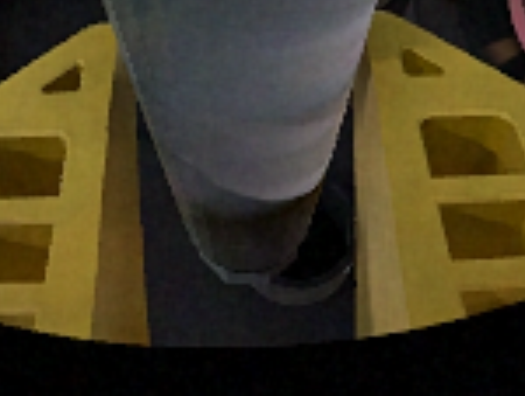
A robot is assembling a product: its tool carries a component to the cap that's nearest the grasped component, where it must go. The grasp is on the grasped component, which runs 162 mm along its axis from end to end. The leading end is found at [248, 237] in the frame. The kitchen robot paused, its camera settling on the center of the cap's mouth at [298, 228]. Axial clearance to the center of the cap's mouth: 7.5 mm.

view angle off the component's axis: 16°
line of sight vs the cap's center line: 17°
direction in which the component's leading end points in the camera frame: [0.02, 0.42, 0.91]
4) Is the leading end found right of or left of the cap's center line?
left
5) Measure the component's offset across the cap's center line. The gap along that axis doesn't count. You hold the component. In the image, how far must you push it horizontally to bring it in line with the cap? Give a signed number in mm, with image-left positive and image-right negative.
-10.2 mm
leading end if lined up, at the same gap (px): [300, 217]
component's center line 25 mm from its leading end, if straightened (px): [246, 197]
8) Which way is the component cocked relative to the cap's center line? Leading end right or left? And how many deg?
0°
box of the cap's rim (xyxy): [246, 179, 350, 278]
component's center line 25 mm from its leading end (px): [247, 199]
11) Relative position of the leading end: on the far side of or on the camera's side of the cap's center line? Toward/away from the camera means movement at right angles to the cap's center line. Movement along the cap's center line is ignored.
camera's side
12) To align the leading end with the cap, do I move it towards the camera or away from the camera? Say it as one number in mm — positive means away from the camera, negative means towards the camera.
4.6
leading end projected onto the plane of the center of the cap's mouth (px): [249, 247]
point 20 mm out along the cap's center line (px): [302, 197]
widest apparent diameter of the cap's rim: 105 px
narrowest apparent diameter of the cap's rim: 98 px
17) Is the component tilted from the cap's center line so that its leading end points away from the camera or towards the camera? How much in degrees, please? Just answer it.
1° away
